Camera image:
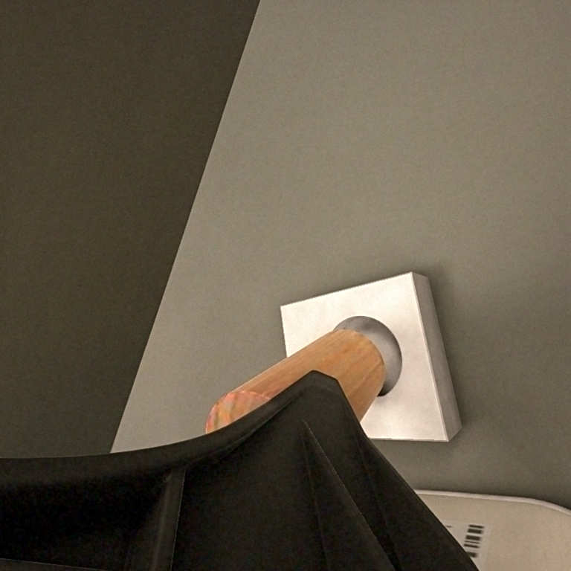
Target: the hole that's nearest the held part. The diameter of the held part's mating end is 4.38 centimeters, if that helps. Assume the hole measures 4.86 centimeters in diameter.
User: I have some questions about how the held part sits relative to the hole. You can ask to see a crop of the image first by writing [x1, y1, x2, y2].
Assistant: [280, 270, 480, 470]
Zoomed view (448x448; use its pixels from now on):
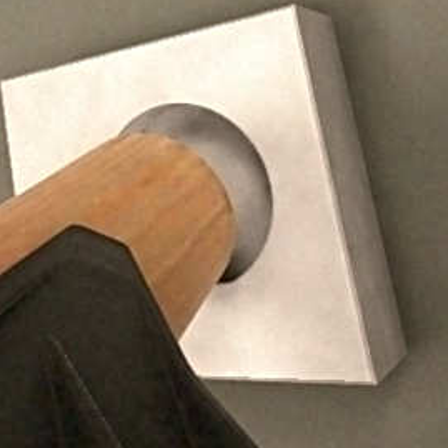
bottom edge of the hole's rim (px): (203, 292)
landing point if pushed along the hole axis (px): (165, 213)
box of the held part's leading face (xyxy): [70, 132, 235, 300]
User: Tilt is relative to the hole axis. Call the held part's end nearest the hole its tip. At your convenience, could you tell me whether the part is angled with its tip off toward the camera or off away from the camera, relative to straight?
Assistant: Away
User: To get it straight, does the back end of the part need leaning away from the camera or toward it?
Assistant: Away from the camera
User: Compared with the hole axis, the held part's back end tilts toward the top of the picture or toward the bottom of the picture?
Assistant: down
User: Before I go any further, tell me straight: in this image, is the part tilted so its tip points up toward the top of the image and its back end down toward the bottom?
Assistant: Yes
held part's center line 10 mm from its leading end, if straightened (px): (128, 221)
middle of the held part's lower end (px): (148, 217)
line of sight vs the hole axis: 27.1°
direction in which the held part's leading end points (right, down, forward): [0.48, -0.11, 0.87]
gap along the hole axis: 9.4 mm
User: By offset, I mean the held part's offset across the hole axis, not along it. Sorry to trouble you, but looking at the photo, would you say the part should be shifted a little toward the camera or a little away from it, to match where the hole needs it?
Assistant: toward
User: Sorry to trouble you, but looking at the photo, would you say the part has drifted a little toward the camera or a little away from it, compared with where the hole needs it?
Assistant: away
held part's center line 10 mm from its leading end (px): (134, 230)
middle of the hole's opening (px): (180, 195)
